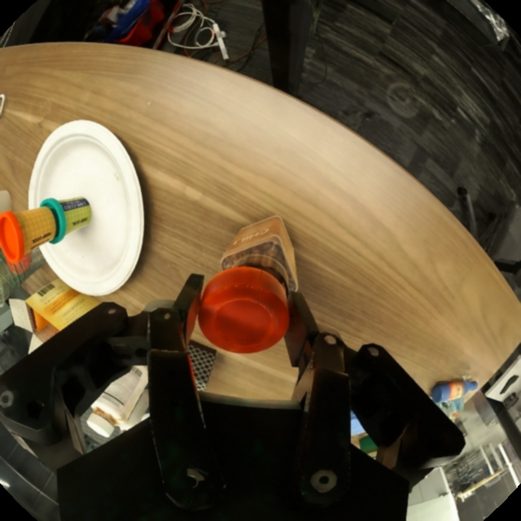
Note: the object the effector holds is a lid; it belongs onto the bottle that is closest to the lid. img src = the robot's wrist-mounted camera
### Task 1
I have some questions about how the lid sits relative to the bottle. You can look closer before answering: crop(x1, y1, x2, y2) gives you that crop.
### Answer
crop(160, 190, 320, 350)
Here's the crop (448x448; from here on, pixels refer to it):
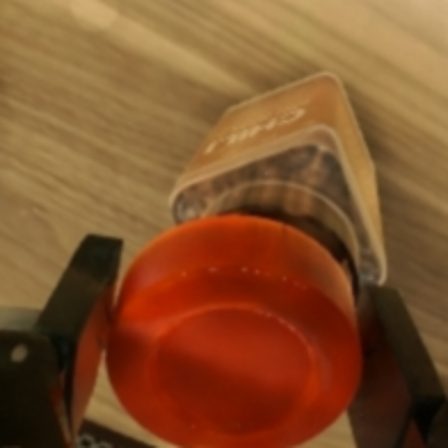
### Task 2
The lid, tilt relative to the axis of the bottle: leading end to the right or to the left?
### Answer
left
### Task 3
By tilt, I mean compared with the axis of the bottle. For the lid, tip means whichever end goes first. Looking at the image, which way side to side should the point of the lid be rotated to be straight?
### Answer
Right
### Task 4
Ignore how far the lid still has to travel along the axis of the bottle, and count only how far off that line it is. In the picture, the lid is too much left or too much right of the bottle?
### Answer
Too much left
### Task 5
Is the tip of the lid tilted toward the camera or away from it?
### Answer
toward
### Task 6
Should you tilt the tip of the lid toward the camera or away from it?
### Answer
away
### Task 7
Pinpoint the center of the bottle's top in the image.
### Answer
(267, 288)
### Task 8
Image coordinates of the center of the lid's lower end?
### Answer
(235, 318)
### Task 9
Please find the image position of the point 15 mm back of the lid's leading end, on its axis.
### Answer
(233, 371)
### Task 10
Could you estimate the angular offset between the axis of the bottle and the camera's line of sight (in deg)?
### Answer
29°
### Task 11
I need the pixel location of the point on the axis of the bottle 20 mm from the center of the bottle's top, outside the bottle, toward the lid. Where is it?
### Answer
(255, 342)
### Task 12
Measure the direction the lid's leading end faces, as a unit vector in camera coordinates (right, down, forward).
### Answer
[-0.03, -0.44, 0.90]
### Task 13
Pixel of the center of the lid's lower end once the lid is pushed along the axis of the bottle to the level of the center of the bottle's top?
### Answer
(244, 287)
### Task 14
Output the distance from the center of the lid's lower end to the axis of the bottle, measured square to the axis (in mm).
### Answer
4.7 mm
